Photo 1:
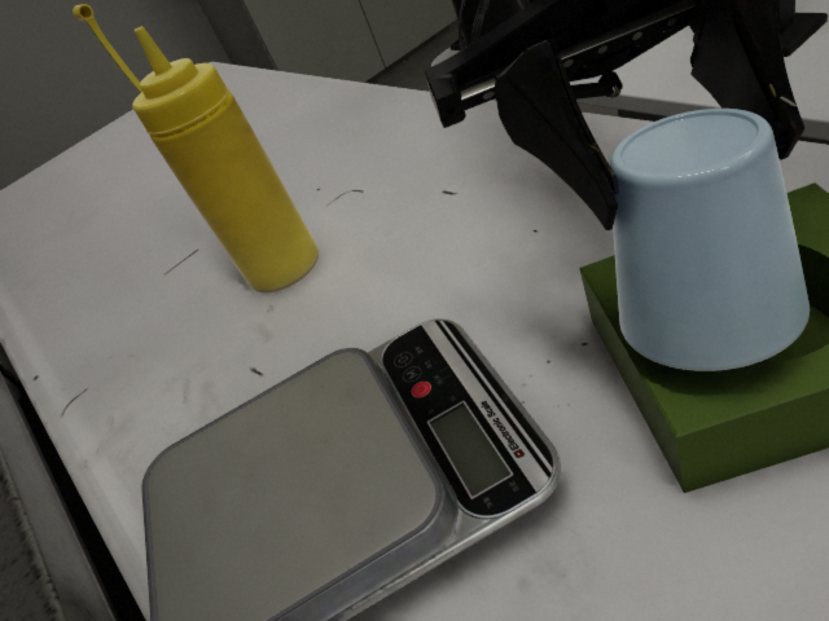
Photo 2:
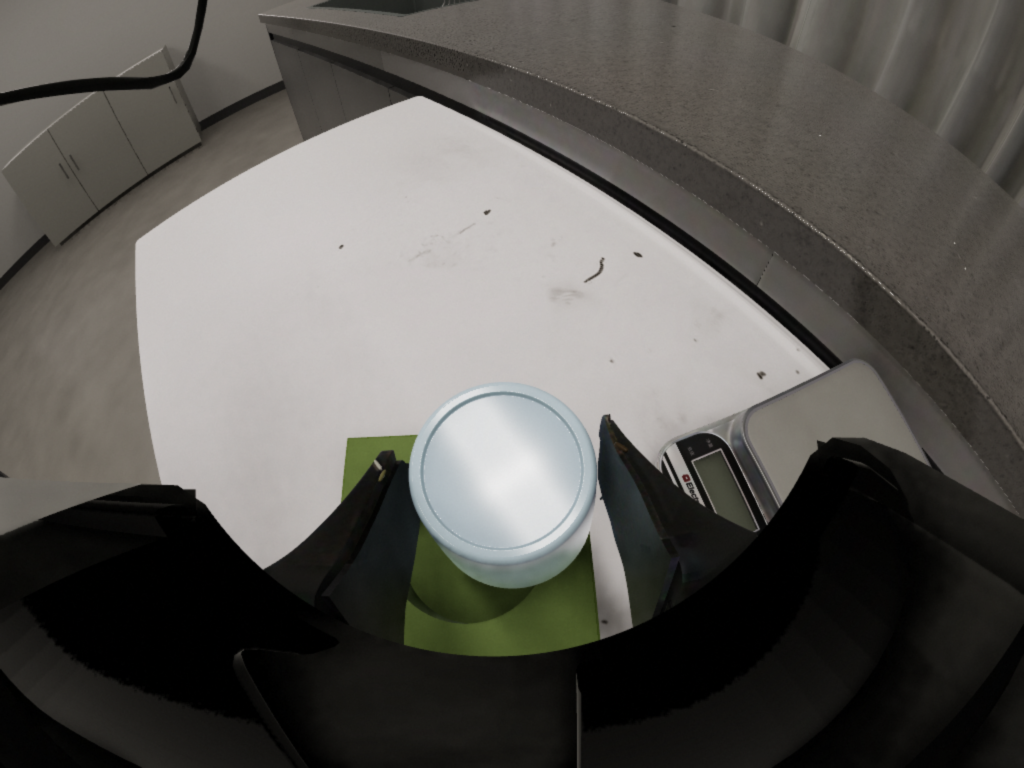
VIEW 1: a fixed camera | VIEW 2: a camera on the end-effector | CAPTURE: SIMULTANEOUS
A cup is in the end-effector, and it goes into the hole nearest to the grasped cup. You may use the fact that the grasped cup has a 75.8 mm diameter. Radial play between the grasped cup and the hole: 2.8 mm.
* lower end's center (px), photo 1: (708, 311)
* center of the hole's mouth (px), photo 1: (749, 295)
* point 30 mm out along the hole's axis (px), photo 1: (748, 245)
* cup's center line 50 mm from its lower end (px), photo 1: (695, 213)
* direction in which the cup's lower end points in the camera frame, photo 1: [0.34, 0.77, 0.53]
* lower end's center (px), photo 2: (511, 507)
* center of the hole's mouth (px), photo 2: (464, 540)
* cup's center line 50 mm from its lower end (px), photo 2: (506, 487)
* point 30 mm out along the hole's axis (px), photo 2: (454, 527)
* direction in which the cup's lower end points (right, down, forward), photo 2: [0.04, 0.41, 0.91]
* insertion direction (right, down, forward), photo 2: [0.04, 0.51, 0.86]
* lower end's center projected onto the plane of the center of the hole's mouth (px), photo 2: (512, 513)
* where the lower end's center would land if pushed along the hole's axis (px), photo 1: (710, 331)
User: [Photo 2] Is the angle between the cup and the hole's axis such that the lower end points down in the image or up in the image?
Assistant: up
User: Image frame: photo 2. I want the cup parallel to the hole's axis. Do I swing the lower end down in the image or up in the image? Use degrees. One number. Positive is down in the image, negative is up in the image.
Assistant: +7
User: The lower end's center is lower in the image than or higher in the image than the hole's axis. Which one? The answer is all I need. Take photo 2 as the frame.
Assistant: higher
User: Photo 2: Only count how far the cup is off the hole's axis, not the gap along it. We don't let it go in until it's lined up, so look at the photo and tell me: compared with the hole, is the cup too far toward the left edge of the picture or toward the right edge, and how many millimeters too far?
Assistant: Toward the right edge, 23.6 mm
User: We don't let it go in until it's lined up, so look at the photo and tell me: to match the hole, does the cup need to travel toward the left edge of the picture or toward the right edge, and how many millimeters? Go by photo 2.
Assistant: Toward the left edge, 23.6 mm
